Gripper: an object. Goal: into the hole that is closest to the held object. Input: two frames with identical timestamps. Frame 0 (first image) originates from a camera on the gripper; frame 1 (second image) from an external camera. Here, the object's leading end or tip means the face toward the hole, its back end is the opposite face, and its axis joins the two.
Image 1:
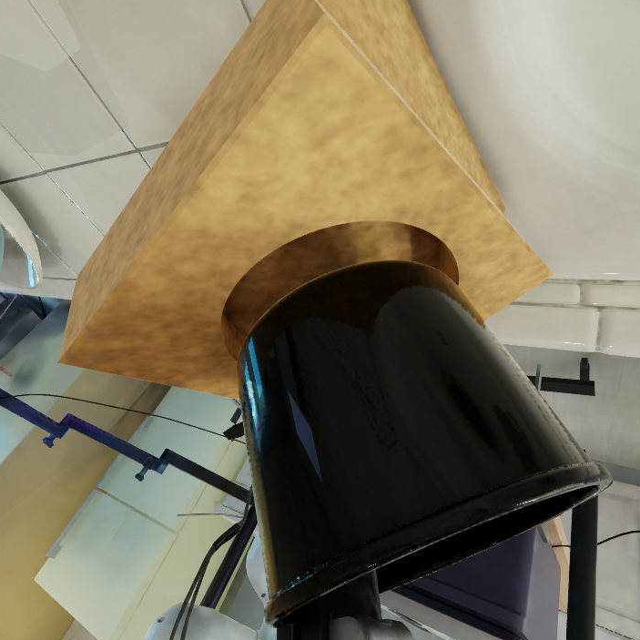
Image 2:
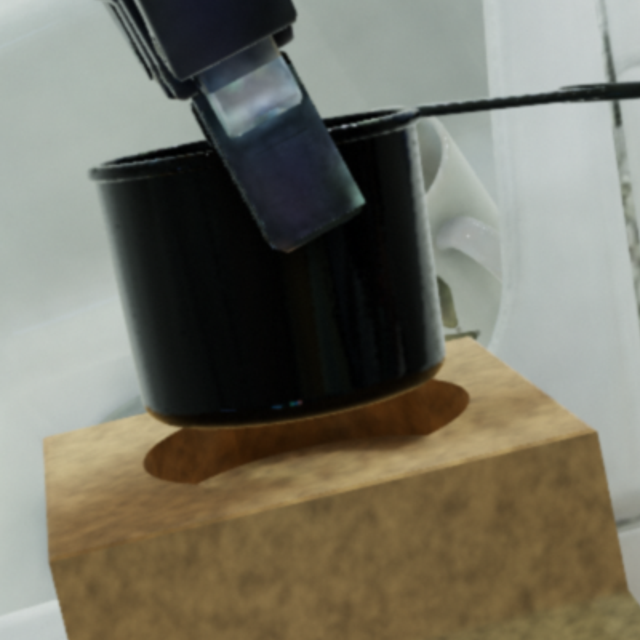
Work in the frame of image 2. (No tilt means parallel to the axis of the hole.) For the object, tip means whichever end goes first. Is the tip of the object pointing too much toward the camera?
Yes

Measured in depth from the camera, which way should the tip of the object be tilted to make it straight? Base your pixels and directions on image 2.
Away from the camera

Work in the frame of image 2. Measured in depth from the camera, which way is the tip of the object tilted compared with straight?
Toward the camera

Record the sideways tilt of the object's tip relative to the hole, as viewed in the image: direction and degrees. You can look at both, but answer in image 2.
Left, 2°

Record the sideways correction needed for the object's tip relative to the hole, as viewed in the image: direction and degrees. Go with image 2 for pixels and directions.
Right, 2°
